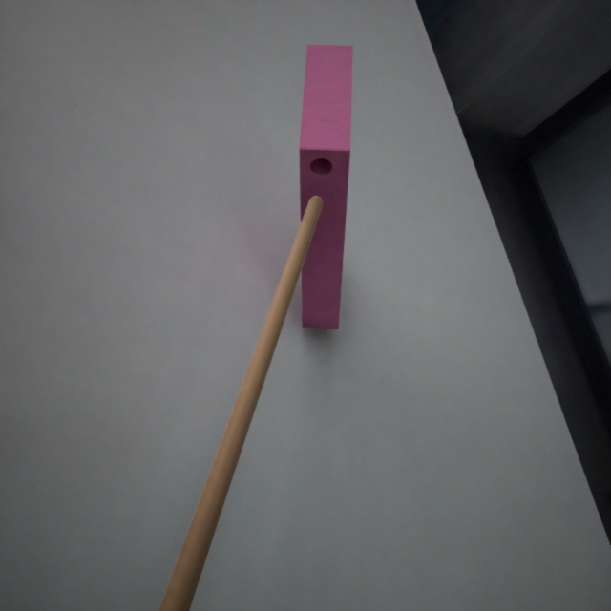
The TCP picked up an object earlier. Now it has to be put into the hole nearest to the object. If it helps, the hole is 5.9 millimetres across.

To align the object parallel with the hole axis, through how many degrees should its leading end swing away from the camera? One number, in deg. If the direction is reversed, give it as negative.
3.8
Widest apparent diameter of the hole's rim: 22 px
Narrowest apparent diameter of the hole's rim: 16 px
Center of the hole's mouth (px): (321, 166)

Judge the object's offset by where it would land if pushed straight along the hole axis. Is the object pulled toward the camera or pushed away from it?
pushed
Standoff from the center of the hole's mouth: 6.7 mm
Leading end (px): (317, 197)
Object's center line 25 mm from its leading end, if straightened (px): (313, 273)
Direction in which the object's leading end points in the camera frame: [0.27, -0.84, 0.48]
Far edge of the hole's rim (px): (320, 174)
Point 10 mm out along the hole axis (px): (319, 194)
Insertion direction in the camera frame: [0.05, -0.84, 0.55]
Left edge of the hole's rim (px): (310, 166)
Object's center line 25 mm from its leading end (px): (291, 273)
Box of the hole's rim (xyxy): [310, 158, 332, 174]

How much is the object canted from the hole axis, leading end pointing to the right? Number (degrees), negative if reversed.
12.9

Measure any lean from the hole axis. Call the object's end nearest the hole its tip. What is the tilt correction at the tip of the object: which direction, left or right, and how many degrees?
Left, 12.9°
